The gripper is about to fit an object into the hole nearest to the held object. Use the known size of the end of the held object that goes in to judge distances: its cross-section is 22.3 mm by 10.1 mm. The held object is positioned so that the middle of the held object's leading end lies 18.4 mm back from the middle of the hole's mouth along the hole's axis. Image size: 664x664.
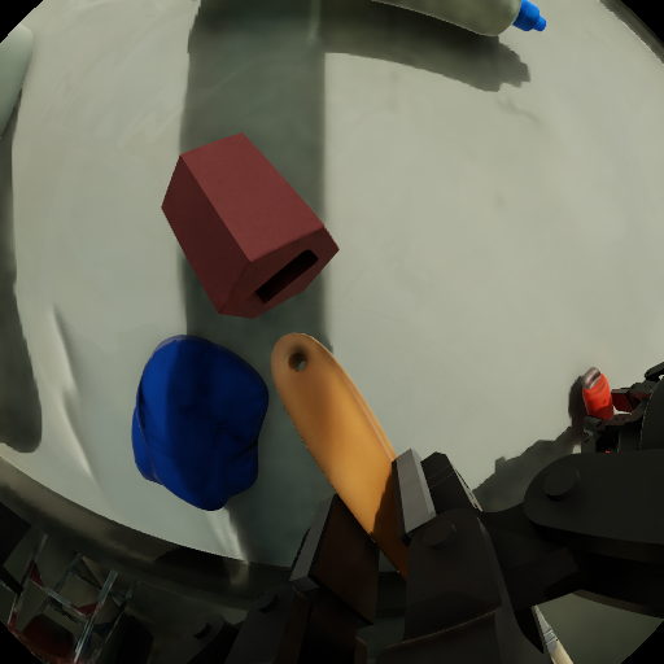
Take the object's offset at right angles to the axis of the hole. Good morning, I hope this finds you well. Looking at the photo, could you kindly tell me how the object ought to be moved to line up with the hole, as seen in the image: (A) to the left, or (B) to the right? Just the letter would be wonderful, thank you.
B

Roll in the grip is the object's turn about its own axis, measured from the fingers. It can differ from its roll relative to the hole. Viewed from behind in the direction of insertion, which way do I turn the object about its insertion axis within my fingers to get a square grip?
Anticlockwise

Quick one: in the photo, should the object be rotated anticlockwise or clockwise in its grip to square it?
It should be rotated anticlockwise in its grip.

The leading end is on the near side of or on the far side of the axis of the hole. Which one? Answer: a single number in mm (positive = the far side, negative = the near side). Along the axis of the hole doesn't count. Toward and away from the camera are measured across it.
1.3

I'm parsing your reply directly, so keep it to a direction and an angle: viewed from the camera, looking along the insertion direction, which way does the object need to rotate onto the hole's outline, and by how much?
counterclockwise 6.7°

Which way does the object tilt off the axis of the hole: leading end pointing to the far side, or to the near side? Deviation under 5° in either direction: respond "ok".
Far side

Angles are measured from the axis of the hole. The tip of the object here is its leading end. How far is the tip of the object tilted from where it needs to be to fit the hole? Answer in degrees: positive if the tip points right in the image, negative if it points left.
+3.1°

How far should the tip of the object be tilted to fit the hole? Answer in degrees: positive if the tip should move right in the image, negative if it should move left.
-3.1°

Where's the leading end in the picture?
(286, 339)

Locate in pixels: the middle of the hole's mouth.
(283, 278)

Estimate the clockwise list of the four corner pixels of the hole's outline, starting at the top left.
(244, 300), (308, 247), (320, 259), (263, 305)

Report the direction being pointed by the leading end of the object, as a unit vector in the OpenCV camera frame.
[-0.50, -0.74, 0.44]

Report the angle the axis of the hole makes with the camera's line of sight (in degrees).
68.3

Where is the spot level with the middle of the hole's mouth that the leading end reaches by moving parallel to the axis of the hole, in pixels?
(258, 298)
